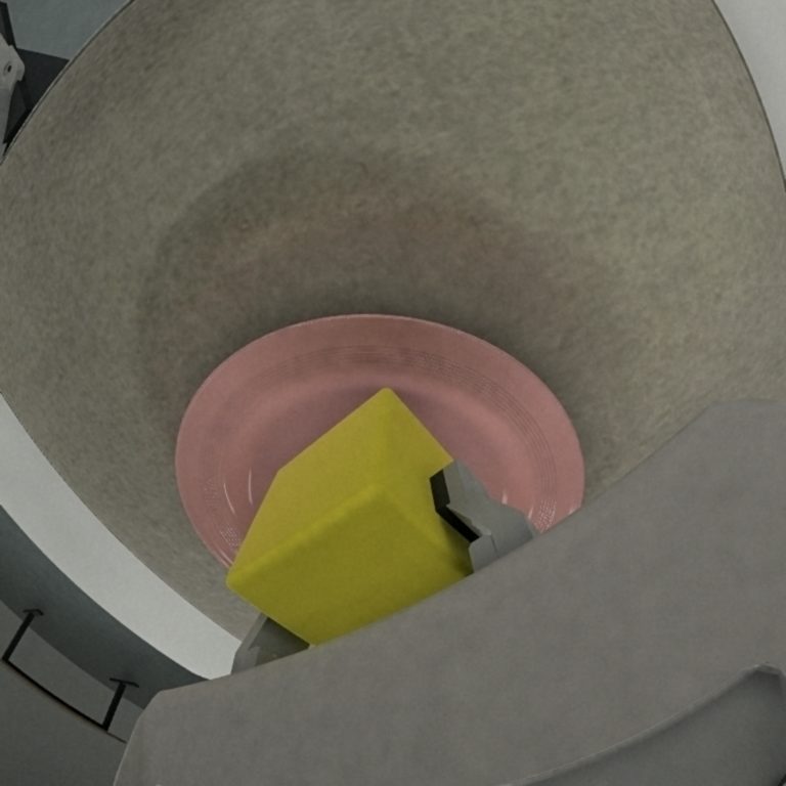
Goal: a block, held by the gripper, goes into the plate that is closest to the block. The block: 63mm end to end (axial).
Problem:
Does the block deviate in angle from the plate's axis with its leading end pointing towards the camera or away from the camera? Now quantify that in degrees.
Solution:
Away, 6.0°
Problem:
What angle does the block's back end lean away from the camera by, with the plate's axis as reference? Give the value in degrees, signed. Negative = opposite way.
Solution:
-6.0
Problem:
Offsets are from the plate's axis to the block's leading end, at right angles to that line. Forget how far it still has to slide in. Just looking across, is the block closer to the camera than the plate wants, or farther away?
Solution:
closer
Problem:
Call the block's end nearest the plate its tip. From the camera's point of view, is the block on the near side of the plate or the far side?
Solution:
The near side.
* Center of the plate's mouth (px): (374, 527)
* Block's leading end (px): (379, 482)
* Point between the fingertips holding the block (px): (371, 531)
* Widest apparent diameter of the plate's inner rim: 399 px
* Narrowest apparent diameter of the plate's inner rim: 300 px
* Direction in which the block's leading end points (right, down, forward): [0.02, -0.36, 0.93]
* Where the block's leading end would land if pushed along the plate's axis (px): (380, 471)
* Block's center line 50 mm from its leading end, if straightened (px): (369, 585)
